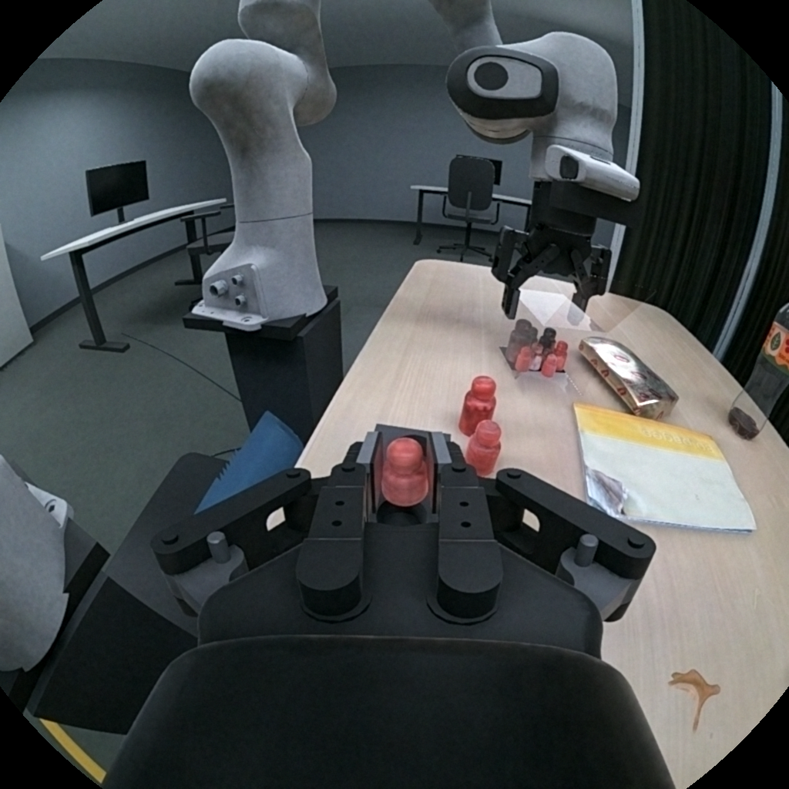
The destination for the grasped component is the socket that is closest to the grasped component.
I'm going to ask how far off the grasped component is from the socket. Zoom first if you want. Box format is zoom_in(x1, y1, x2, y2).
zoom_in(320, 390, 490, 560)
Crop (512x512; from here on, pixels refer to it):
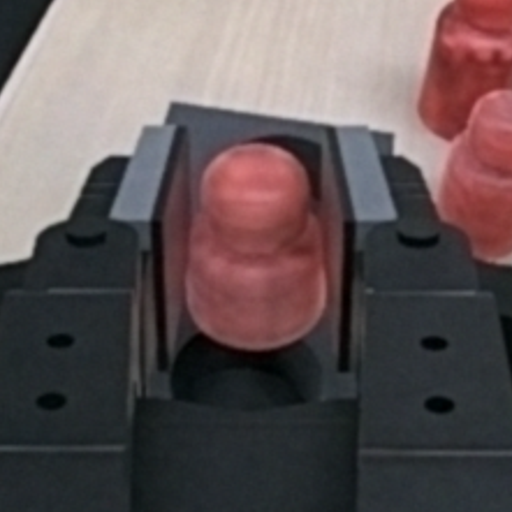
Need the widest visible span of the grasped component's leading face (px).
137
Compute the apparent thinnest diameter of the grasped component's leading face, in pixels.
101
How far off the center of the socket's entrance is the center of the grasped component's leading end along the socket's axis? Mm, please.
23 mm
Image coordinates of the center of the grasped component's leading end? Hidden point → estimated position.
(256, 298)
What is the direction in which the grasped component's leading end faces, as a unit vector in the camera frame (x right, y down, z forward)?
[0.02, 0.84, 0.54]
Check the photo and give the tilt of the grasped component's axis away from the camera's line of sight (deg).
41.5
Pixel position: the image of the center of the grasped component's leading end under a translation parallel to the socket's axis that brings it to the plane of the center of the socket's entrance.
(247, 373)
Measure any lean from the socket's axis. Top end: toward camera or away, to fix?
toward
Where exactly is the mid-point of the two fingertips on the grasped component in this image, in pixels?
(255, 201)
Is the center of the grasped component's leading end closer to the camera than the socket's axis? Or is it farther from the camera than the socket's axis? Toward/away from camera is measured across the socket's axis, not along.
farther
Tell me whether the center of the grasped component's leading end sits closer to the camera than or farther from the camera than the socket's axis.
farther
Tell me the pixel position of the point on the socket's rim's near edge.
(239, 447)
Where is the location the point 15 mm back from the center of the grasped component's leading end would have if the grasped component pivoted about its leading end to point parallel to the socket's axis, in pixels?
(262, 241)
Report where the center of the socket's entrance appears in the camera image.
(247, 380)
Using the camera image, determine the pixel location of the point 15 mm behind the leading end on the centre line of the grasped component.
(255, 235)
